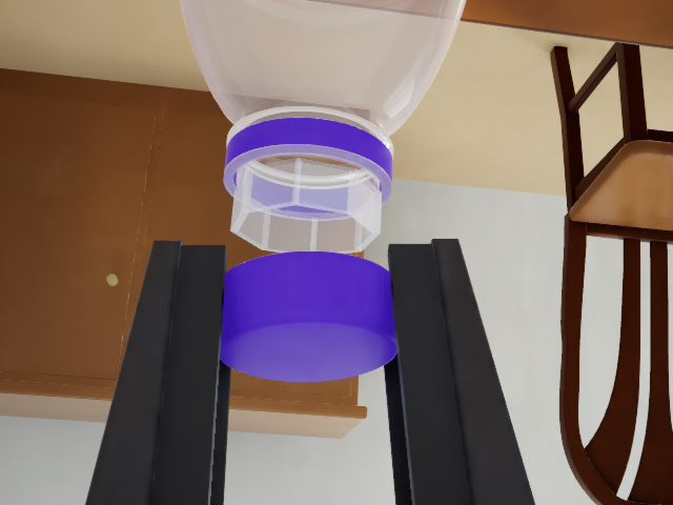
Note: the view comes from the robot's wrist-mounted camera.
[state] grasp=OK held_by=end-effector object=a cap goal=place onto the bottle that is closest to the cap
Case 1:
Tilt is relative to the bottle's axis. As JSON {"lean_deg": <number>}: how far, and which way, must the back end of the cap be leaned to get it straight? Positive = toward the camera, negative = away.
{"lean_deg": -8}
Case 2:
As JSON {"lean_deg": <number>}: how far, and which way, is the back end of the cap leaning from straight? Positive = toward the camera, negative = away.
{"lean_deg": 8}
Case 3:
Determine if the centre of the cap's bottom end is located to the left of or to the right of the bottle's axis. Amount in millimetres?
right, 1 mm
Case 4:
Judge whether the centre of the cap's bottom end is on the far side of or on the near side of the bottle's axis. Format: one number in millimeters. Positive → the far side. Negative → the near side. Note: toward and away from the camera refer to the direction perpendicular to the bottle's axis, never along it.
1
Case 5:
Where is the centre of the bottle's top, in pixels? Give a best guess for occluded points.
(304, 232)
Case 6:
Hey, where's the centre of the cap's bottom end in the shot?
(307, 292)
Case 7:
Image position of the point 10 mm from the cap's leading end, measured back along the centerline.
(307, 345)
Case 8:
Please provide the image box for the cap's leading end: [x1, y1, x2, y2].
[215, 250, 398, 326]
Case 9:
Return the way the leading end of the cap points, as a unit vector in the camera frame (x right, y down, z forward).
[-0.03, -0.89, 0.46]
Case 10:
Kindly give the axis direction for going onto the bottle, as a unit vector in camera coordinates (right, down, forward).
[0.05, -0.94, 0.34]
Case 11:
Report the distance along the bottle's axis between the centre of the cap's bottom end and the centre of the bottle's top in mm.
11 mm
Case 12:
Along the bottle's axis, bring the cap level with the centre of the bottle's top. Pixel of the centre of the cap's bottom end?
(311, 234)
